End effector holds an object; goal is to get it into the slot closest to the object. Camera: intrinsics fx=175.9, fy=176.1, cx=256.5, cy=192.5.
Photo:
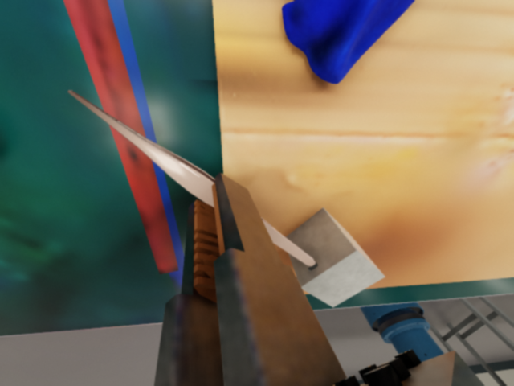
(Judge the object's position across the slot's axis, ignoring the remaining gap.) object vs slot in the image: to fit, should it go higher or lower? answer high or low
low
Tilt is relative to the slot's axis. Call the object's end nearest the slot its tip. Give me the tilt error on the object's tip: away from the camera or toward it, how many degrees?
Toward the camera, 3.5°
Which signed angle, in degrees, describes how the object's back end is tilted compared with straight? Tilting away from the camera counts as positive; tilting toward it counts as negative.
+3.5°
